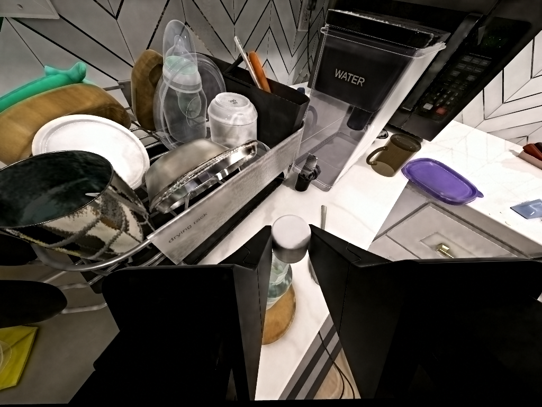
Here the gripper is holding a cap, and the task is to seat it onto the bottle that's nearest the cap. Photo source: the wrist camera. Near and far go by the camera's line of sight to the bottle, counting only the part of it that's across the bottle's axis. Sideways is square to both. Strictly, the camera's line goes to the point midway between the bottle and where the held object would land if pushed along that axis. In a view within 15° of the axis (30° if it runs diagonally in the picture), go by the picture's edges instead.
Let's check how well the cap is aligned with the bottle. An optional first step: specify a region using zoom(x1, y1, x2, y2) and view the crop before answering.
zoom(240, 200, 340, 300)
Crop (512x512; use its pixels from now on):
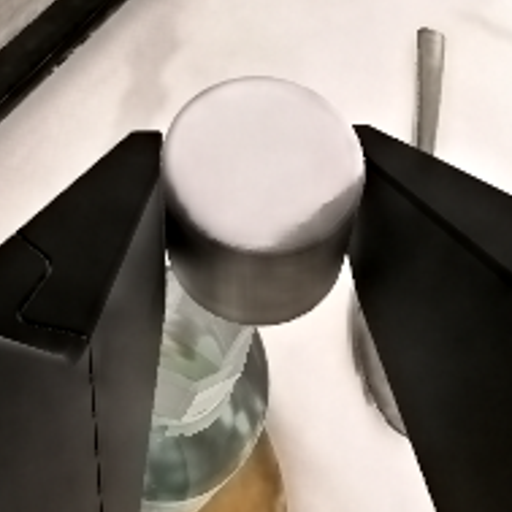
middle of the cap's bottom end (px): x=254, y=237
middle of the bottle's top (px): x=193, y=325
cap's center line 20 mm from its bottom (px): x=261, y=160
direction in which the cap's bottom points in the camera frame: [0.05, 0.63, 0.77]
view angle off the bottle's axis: 20 deg
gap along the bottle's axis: 18.9 mm
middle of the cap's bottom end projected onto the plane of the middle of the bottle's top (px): x=226, y=289

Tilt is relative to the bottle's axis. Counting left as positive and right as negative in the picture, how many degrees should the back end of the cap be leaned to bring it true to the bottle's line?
-9°

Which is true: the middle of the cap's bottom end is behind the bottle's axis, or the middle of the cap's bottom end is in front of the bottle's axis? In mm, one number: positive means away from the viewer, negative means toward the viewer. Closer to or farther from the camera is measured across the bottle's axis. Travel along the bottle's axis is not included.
7.2
